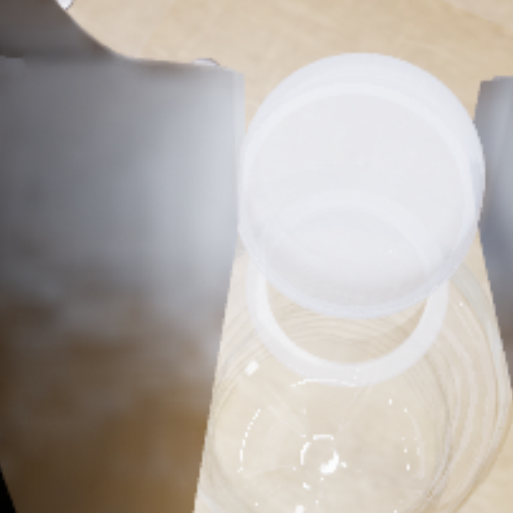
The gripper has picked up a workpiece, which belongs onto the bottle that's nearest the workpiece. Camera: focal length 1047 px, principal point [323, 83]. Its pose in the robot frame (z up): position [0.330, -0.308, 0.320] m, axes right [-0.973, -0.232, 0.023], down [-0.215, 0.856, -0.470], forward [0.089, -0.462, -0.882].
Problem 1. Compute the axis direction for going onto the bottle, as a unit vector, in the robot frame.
[0.00, 0.00, -1.00]
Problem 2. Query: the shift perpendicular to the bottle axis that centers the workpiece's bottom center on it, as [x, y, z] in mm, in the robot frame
[-0.4, -0.6, 0.0]
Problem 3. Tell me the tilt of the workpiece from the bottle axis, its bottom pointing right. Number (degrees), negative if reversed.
-2
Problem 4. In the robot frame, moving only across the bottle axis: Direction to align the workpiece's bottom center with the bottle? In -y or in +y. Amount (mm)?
0.6 mm -y
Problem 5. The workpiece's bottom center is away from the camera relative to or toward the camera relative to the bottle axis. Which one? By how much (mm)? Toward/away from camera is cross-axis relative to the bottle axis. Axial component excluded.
0.5 mm toward
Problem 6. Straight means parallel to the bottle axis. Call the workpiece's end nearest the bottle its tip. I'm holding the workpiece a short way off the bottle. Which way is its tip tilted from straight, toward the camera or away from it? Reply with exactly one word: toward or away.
away
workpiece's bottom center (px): [355, 196]
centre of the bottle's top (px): [347, 281]
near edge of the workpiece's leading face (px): [338, 318]
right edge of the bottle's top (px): [450, 296]
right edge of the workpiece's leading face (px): [475, 214]
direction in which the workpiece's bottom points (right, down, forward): [-0.04, 0.35, 0.94]
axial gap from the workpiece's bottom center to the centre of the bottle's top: 34.0 mm
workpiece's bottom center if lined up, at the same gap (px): [360, 192]
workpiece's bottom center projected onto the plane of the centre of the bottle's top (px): [343, 284]
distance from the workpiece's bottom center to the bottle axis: 0.7 mm
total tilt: 7 deg
